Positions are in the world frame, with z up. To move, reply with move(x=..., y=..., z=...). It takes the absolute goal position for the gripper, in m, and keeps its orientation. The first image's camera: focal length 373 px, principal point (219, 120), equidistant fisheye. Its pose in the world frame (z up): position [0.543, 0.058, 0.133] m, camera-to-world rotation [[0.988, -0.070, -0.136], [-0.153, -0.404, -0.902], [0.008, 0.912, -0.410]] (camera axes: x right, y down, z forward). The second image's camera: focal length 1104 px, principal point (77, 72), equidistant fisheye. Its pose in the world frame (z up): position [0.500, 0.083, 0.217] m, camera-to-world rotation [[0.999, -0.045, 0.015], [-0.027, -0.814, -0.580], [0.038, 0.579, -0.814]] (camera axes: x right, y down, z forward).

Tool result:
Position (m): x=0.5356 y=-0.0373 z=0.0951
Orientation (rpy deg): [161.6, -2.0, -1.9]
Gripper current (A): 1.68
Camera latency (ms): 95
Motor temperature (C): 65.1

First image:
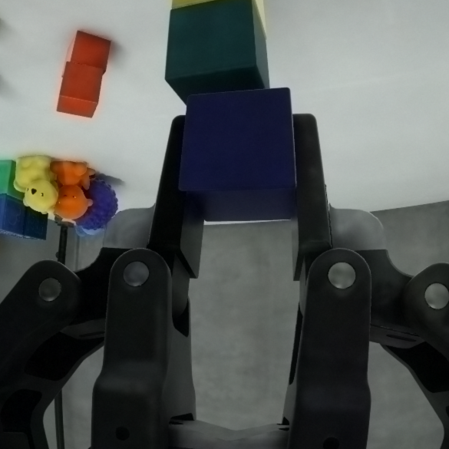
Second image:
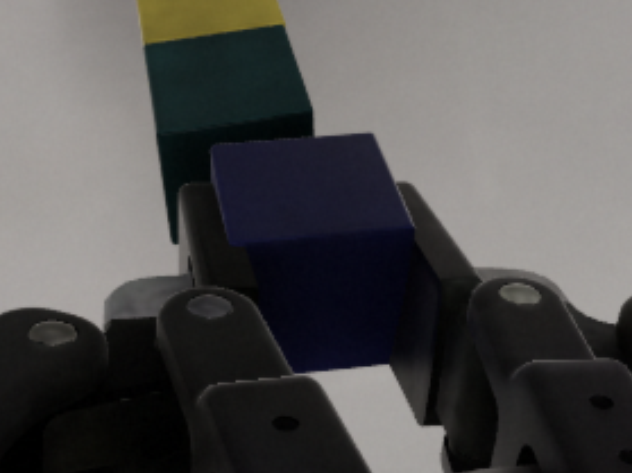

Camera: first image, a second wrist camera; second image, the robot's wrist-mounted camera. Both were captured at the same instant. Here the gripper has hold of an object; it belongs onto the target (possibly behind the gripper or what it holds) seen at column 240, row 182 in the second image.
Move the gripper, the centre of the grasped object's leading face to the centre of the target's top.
move(x=0.5289, y=-0.0395, z=0.0866)
